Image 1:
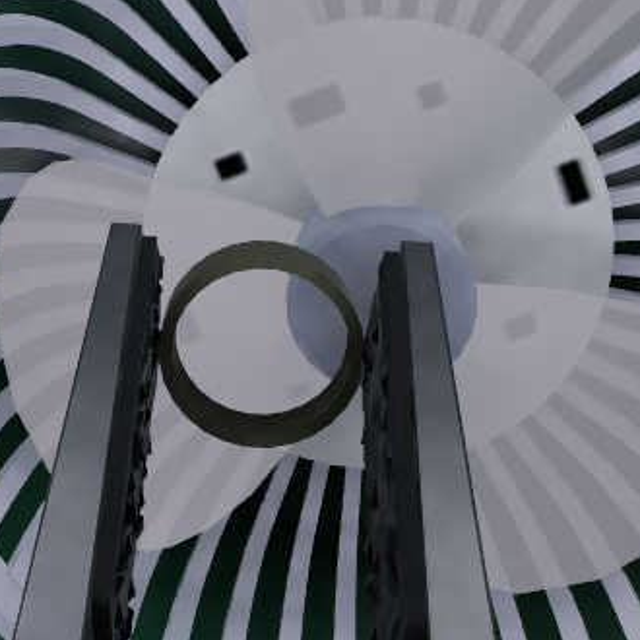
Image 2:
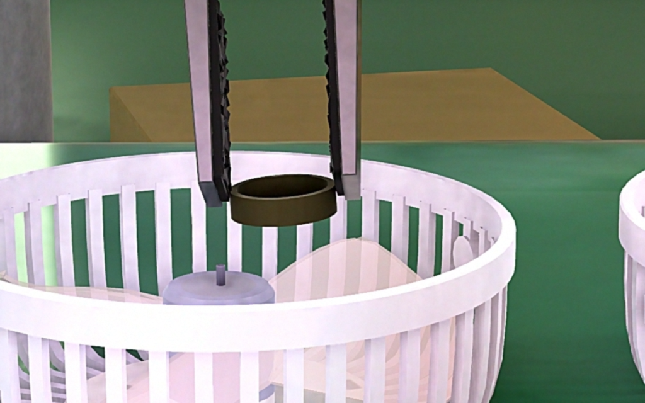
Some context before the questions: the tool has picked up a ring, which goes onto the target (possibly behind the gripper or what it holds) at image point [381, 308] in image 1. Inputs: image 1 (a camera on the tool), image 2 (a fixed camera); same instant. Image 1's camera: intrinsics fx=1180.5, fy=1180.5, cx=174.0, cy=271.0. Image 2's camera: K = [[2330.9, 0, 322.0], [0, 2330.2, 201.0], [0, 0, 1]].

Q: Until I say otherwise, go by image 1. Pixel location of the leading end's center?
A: [261, 335]
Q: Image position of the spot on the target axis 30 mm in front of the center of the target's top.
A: [388, 376]
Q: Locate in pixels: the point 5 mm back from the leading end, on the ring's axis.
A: [261, 348]
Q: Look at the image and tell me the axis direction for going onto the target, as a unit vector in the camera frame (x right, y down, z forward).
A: [0.13, -0.28, 0.95]
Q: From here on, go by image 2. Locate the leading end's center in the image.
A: [284, 213]
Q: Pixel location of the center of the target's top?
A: [218, 285]
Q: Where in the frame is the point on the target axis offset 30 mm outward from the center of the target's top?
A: [217, 178]
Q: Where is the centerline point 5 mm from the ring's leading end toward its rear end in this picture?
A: [282, 195]
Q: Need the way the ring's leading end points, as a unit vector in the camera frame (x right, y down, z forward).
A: [0.06, 0.97, 0.24]
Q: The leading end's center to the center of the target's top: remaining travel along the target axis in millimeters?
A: 20.6 mm
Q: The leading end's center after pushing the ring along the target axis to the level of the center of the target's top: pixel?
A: [284, 286]
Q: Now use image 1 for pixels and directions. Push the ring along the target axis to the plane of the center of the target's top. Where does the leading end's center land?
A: [269, 293]
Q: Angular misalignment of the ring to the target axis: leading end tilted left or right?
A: Left
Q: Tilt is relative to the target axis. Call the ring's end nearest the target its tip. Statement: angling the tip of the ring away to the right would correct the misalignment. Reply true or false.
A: true
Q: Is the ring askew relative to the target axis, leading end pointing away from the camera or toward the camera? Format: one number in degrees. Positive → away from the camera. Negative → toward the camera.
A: -1.3
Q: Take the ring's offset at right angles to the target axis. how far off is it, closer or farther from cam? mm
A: closer, 1.8 mm
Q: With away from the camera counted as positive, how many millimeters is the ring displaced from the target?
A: -1.8 mm
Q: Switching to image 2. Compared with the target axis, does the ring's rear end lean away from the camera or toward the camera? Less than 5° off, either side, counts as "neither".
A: neither
